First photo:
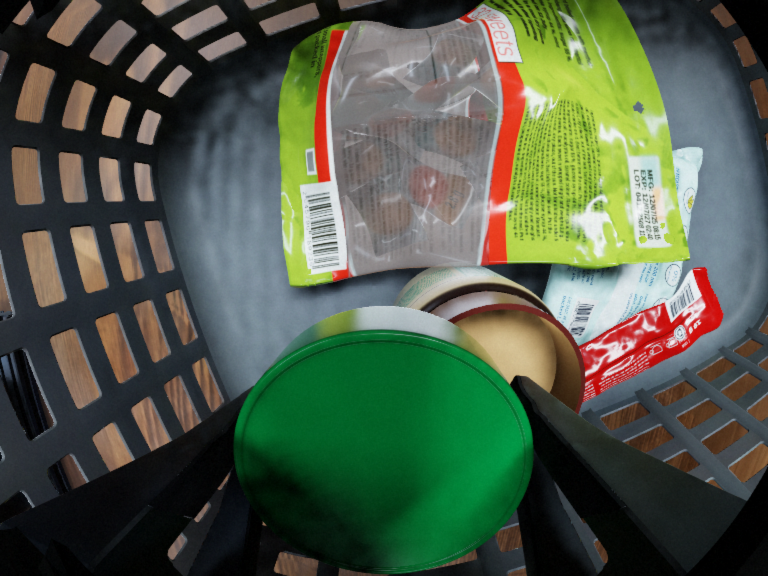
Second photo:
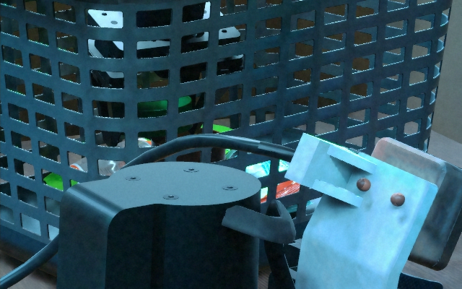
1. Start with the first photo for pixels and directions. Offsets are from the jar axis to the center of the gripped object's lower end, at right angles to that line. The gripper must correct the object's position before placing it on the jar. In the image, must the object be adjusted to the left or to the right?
To the right
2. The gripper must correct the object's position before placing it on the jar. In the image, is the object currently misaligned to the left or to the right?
To the left
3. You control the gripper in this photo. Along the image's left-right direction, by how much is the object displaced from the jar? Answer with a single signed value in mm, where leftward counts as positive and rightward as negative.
+32 mm
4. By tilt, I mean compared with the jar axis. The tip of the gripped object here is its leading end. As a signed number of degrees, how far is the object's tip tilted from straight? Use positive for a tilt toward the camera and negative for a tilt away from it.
-2°
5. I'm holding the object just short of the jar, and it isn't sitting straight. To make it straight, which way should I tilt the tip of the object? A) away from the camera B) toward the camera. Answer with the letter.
B
